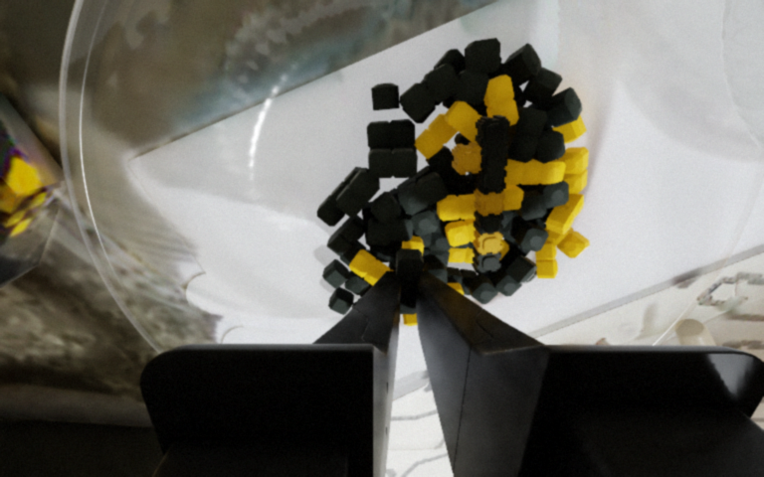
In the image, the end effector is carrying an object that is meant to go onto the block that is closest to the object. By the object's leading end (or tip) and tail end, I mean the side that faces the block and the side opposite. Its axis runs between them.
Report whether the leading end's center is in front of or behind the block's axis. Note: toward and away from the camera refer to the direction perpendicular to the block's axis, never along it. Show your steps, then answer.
Leading end at (406, 276), block at (412, 260)
Gap along the axis ≈ 7.0 mm
Pushed straight on, it lands at (405, 266)
Its miss has a component of 5.0 px away from the viewer
Scale that way ≈ 2.33 px/mm
Offset = 5.0 / 2.33 = 2.1 mm
Final answer: Behind
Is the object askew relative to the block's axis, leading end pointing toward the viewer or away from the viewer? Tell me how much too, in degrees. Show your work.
Leading end at (406, 276)
10 mm back along its center line: (408, 294)
If it were straight, that would be at (409, 293)
The difference has a component of 1.6 px away from the viewer
At about 2.54 px/mm, that's 1.6 / 2.54 = 0.6 mm
Its tail end leans asin(0.6 / 10) = 3° that way, so its leading end points toward the viewer
Final answer: Toward, 3°
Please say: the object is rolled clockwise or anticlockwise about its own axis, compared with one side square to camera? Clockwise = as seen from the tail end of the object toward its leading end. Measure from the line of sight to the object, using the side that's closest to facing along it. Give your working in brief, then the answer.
Across its leading end, its midline runs from (394, 276) to (418, 277)
Square to the camera, that would run from (394, 278) to (418, 275)
So it's rolled about 11° clockwise
Final answer: Clockwise
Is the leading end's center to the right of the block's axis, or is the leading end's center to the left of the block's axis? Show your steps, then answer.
Leading end at (406, 276), block at (412, 260)
Gap along the axis ≈ 7.0 mm
Pushed straight on, it lands at (405, 266)
Its miss has a component of 8.1 px to the left
Scale that way ≈ 2.7 px/mm
Offset = 8.1 / 2.7 = 3.0 mm
Final answer: Left
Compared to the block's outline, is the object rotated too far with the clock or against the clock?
against
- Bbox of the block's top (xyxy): [400, 242, 424, 277]
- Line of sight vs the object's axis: 36°
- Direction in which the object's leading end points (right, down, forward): [-0.01, -0.49, 0.87]
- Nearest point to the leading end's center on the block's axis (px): (414, 270)
